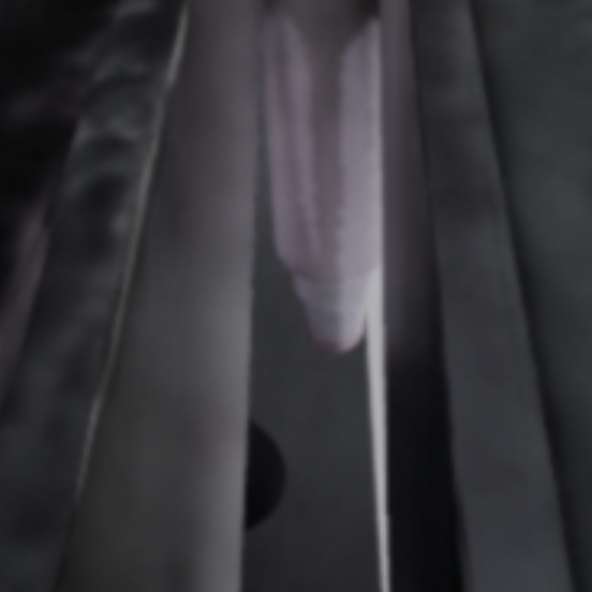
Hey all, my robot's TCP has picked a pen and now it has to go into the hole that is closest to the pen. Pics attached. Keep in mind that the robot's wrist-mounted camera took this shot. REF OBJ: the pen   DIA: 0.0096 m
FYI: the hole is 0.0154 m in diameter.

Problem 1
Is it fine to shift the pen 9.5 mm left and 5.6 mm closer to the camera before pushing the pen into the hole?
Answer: Not yet. Tilt the pen's rear end 10 degrees right and 18 degrees farther from the camera, pivoting on its leading end. Then make that move, and slide it straight in.
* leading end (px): (335, 337)
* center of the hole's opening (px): (198, 464)
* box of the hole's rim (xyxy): [109, 401, 286, 537]
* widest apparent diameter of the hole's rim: 179 px
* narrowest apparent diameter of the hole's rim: 133 px
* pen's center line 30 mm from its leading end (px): (327, 78)
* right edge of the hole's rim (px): (285, 485)
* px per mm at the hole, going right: 11.5
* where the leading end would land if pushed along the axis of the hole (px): (312, 444)
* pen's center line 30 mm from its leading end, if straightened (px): (403, 26)
